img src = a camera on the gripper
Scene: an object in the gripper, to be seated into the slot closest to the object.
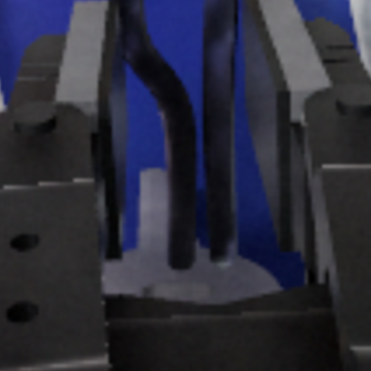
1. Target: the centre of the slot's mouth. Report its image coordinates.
(176, 291)

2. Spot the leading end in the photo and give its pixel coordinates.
(201, 266)

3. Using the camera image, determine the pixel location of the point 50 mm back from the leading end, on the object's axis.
(202, 15)

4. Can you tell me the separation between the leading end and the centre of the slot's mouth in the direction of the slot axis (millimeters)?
4.7 mm

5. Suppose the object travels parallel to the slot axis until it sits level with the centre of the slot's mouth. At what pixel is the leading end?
(201, 291)

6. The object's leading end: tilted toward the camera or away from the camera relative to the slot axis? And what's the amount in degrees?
away, 18°

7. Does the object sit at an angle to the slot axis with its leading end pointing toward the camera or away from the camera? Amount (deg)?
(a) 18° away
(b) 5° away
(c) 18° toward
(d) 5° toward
a

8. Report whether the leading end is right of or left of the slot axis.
right

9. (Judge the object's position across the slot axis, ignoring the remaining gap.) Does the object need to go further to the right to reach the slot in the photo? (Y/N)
N
